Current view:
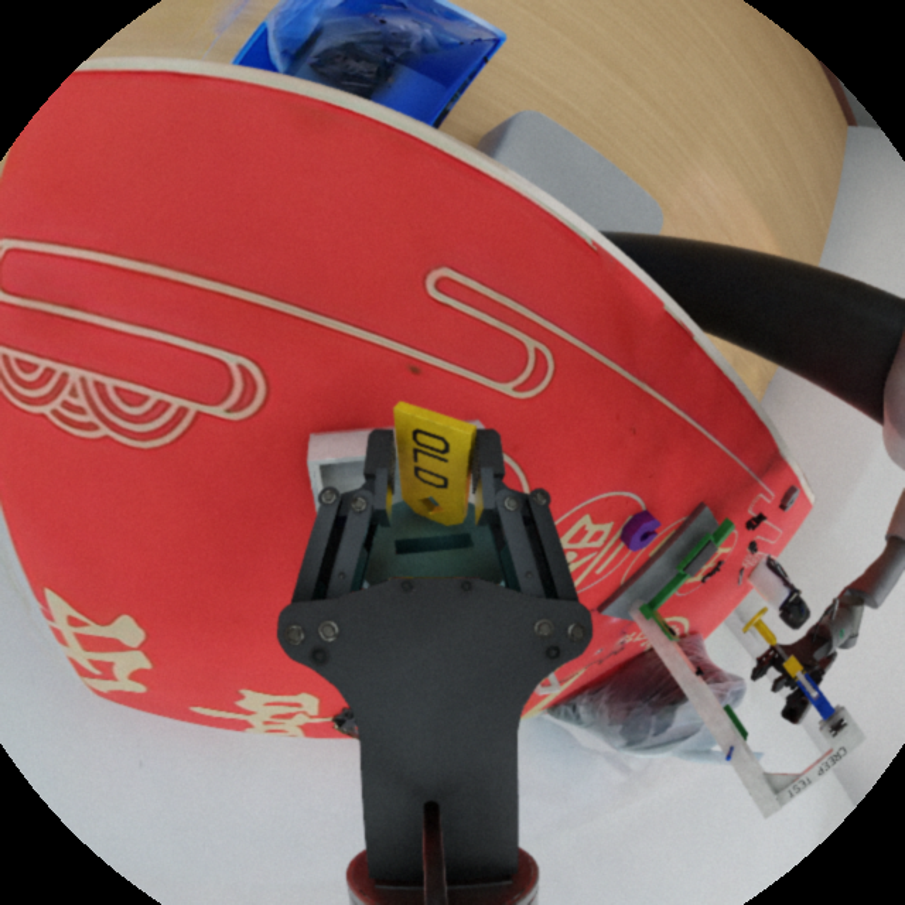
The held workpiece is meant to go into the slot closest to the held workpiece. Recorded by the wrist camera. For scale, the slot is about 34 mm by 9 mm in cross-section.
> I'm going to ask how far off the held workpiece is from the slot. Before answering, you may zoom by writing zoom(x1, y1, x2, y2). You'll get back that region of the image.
zoom(300, 340, 540, 580)
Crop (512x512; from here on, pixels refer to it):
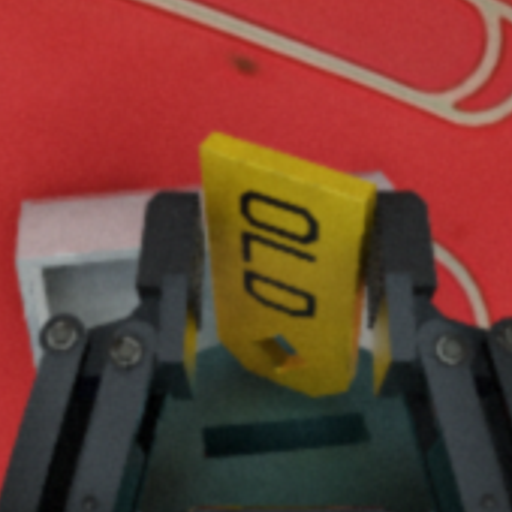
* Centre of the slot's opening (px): (285, 435)
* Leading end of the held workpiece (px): (285, 375)
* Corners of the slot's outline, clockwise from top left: (201, 427), (362, 412), (371, 442), (204, 458)
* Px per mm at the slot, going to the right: 4.9
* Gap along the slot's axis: 4.3 mm
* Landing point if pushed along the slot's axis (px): (285, 390)
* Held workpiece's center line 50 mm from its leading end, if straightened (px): (286, 165)

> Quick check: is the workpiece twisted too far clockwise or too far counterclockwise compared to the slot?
clockwise

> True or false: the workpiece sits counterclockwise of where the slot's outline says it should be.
False.

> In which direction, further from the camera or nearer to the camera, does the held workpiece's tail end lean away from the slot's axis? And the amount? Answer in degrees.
Nearer, 14.1°

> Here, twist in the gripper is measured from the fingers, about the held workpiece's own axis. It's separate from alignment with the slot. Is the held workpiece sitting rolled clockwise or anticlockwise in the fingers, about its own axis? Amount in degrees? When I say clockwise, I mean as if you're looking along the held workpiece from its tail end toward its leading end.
Clockwise, 26.9°

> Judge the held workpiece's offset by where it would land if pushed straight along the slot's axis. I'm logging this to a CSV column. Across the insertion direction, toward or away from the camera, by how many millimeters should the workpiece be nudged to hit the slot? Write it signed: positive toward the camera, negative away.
13.9

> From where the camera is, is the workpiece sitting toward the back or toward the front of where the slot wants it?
back
